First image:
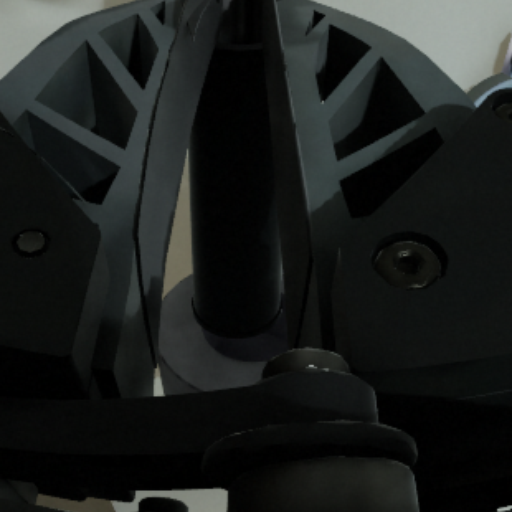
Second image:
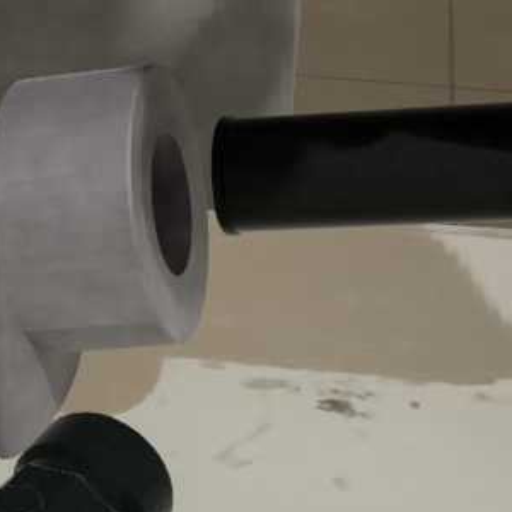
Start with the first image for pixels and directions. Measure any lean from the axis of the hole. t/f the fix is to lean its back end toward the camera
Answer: true

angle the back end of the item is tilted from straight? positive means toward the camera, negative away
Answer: -2°

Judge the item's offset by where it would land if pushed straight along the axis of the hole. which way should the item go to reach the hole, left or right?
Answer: right

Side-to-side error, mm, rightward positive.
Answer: -4.4 mm

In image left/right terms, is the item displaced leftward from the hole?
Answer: Yes

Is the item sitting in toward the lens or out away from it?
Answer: in

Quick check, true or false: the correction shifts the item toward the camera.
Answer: False
